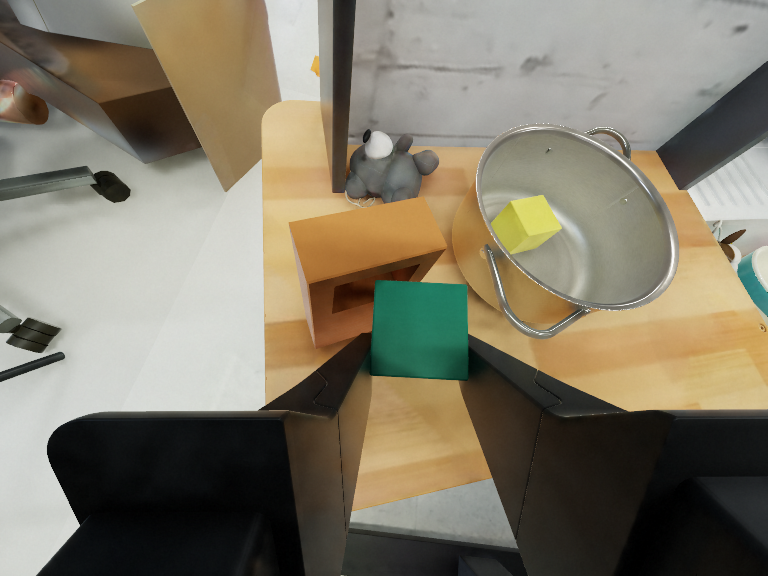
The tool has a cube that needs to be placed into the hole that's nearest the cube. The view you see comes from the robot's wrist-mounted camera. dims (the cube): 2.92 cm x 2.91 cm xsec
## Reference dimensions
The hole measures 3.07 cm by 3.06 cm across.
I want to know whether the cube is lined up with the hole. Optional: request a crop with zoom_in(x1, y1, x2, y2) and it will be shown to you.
zoom_in(220, 130, 550, 460)
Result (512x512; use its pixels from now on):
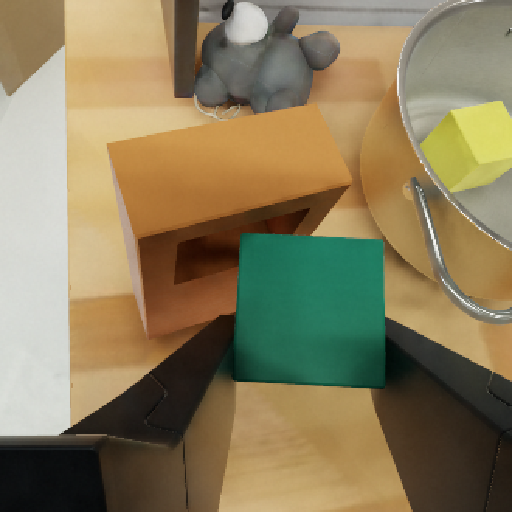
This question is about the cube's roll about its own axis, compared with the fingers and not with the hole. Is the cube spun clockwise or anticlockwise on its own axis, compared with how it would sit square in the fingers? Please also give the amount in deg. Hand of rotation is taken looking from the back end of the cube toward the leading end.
0°
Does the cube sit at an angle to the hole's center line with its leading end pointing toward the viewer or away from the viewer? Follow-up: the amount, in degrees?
1° toward
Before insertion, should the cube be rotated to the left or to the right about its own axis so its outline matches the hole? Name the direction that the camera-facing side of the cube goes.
right
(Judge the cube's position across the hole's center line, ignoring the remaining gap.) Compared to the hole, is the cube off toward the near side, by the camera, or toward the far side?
Toward the near side, 2.2 mm.
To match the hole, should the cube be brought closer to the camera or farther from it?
Farther
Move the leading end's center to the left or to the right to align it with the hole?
left
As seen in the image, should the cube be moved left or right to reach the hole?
Left
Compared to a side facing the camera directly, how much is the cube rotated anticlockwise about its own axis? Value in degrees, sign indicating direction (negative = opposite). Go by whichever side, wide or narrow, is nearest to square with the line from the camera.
-5
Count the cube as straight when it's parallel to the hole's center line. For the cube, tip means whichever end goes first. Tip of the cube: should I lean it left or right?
Left.
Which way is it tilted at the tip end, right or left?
right
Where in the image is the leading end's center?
(305, 251)
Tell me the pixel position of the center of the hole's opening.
(236, 249)
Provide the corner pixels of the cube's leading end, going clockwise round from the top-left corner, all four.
(240, 231), (384, 238), (355, 266), (244, 260)
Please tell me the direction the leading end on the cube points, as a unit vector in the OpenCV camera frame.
[0.05, -0.97, 0.24]
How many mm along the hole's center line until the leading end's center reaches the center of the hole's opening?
7.1 mm
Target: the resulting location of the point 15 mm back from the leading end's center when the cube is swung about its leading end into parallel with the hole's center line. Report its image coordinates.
(330, 311)
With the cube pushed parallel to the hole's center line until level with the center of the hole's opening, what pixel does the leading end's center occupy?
(294, 224)
